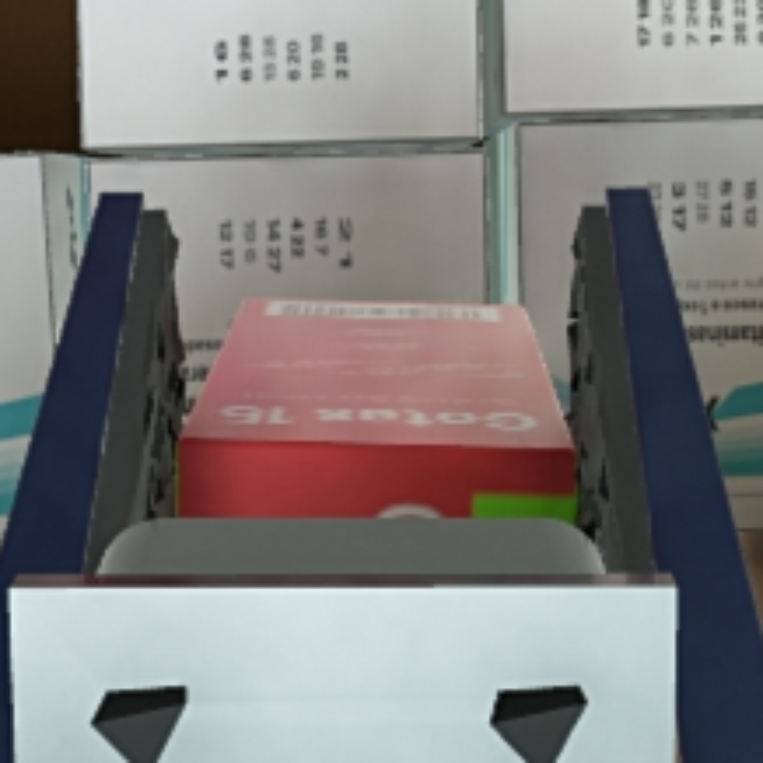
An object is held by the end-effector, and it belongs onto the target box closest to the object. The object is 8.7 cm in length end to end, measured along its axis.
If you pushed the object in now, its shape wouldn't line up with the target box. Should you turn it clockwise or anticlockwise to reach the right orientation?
Turn it anticlockwise.

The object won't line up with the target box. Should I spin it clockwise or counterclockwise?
Spin it 3° counterclockwise.

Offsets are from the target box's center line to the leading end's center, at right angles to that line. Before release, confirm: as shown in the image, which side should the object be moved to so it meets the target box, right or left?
Left

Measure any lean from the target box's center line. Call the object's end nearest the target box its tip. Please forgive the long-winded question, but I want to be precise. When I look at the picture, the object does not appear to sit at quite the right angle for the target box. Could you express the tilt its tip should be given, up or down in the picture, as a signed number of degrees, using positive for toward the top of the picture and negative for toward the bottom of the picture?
-5°

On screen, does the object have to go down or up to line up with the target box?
Up

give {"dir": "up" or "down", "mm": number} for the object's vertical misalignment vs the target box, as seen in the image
{"dir": "down", "mm": 6.0}

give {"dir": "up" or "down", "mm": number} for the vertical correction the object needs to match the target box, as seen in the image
{"dir": "up", "mm": 6.0}

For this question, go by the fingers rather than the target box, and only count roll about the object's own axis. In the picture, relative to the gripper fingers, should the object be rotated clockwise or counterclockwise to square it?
It should be rotated counterclockwise.

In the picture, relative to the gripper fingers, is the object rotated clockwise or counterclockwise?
It's rotated clockwise.

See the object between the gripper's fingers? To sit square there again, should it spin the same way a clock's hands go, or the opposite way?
It should spin the opposite way to a clock's hands, by 2°.
